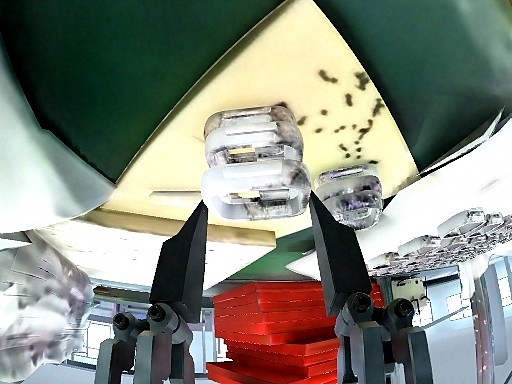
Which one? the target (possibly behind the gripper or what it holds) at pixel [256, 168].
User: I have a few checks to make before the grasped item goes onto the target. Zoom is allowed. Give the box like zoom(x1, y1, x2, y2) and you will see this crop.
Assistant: zoom(150, 70, 350, 270)
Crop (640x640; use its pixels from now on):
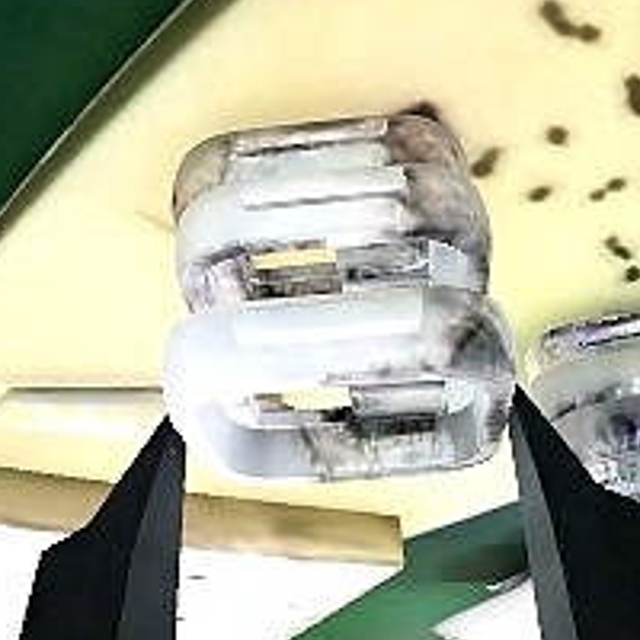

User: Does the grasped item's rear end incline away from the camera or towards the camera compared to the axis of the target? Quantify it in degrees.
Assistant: away, 4°

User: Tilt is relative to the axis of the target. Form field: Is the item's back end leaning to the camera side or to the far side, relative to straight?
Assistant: The back end leans 4° to the far side.

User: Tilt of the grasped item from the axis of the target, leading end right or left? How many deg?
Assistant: 0°

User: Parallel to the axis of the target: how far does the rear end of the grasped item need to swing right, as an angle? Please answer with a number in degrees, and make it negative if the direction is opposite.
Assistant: 0

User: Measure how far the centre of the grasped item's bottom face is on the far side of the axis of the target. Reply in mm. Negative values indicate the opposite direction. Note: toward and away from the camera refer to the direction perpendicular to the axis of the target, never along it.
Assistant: -0.9

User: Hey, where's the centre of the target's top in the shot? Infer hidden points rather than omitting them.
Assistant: (339, 315)

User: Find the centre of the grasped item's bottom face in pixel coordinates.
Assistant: (343, 366)

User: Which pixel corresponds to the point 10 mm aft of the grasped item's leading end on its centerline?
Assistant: (345, 427)

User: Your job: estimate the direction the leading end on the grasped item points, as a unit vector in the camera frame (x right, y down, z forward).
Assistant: [-0.04, -0.90, 0.42]

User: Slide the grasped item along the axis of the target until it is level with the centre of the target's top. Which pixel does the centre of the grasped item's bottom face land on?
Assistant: (340, 311)

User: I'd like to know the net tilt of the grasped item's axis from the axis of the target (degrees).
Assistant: 4°
